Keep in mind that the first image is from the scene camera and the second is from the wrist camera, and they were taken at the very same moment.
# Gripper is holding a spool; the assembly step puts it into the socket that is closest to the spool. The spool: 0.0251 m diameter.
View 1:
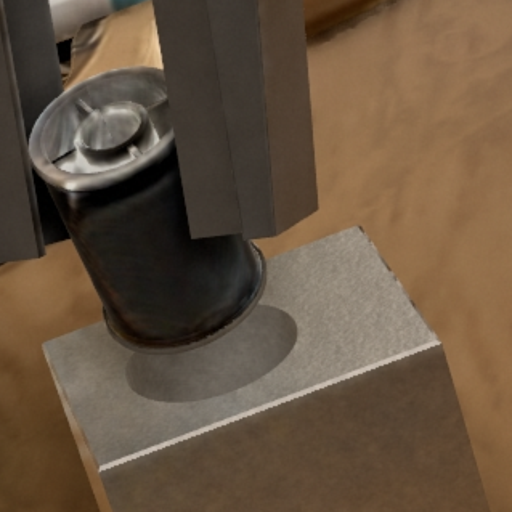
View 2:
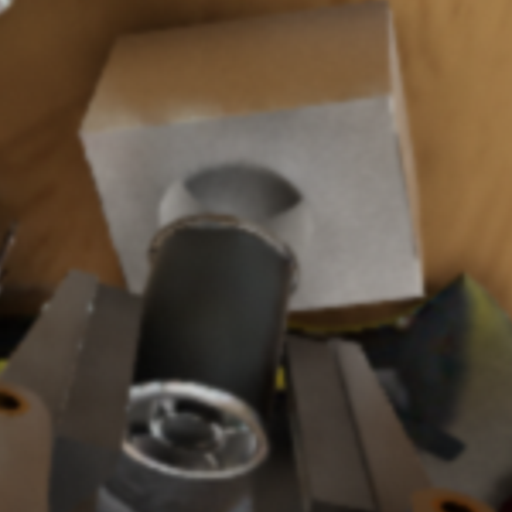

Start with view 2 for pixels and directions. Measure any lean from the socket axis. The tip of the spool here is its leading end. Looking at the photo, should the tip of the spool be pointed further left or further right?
It should be pointed further left.

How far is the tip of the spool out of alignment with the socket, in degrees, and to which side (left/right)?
2 degrees, right

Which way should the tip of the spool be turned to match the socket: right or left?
Left

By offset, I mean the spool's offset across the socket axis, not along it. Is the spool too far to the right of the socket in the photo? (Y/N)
N

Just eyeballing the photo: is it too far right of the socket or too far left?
It's too far left.

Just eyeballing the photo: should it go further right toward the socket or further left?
It should go further right.

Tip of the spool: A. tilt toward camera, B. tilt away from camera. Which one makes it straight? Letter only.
B

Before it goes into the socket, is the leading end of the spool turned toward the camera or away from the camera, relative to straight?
toward
